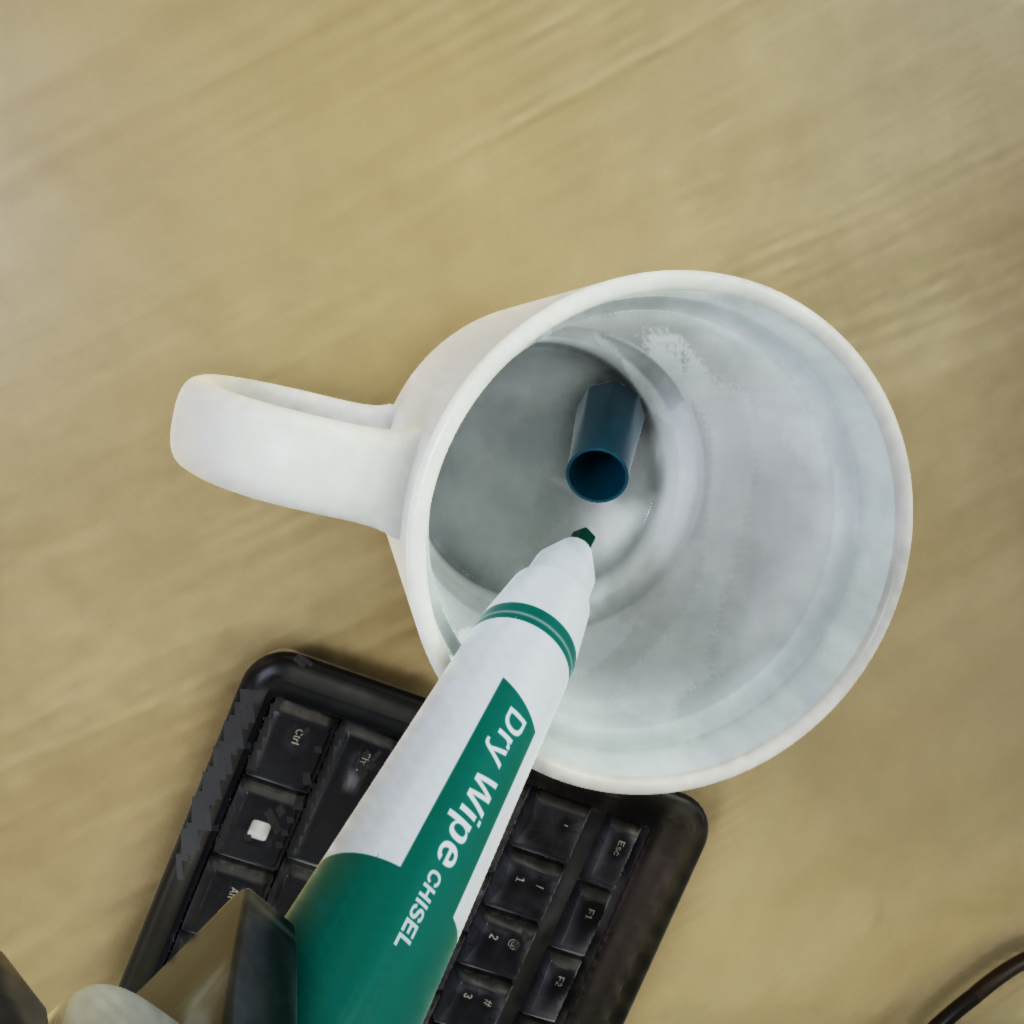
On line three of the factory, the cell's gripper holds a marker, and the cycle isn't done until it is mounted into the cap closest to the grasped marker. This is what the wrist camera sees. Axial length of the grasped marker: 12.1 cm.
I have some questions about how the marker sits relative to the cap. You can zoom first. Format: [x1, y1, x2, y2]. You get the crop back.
[440, 370, 700, 630]
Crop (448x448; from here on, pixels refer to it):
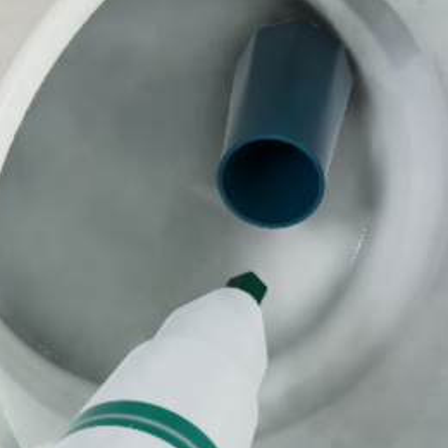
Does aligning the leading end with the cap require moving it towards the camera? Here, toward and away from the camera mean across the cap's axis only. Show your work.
Leading end at [246, 281], cap at [270, 182]
Gap along the axis ≈ 29.0 mm
Pushed straight in, it lands at [272, 162]
Its miss has a component of 20.2 px towards the camera
Scale that way ≈ 6.58 px/mm
Offset = 20.2 / 6.58 = 3.1 mm
Final answer: no
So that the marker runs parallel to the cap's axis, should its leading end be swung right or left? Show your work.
Leading end at [246, 281]
30 mm back along its center line: [164, 432]
If it were straight, that would be at [209, 446]
The difference has a component of 46.9 px left
At about 10.08 px/mm, that's 46.9 / 10.08 = 4.7 mm
Its back end leans asin(4.7 / 30) = 9° that way, so its leading end points right
Final answer: left
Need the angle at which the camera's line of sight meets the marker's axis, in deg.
35 degrees
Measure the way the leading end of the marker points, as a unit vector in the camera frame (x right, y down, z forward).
[0.34, -0.48, 0.81]
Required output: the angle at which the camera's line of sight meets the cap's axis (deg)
30 degrees
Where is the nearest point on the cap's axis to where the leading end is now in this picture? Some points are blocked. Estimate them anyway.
[244, 303]
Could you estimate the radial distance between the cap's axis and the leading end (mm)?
3.1 mm
